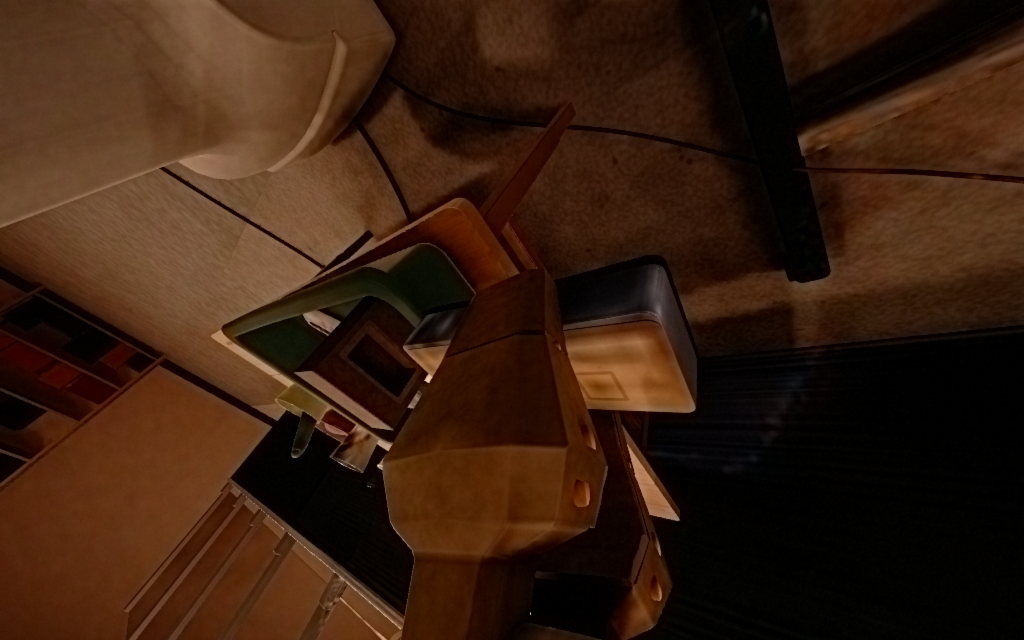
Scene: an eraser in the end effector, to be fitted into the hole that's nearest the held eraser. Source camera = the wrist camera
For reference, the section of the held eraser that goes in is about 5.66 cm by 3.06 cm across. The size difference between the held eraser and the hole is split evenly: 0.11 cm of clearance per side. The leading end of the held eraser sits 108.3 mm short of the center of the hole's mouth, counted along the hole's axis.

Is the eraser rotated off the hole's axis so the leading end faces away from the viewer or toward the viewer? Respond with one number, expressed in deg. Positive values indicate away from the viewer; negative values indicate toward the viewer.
+1
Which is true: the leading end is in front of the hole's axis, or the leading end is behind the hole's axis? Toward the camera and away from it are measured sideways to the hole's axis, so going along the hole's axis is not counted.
in front
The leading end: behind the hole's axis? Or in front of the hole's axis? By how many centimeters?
2.47 cm in front
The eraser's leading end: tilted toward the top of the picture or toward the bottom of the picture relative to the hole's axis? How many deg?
0°
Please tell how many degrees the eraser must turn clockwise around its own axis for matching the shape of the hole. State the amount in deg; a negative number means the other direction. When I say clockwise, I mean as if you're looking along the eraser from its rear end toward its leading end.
0
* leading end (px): (444, 358)
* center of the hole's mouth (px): (385, 362)
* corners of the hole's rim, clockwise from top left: (372, 326), (417, 368), (397, 397), (346, 356)
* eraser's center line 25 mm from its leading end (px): (473, 355)
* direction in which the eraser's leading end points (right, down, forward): [-0.77, 0.13, 0.62]
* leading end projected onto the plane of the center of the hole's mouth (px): (357, 365)
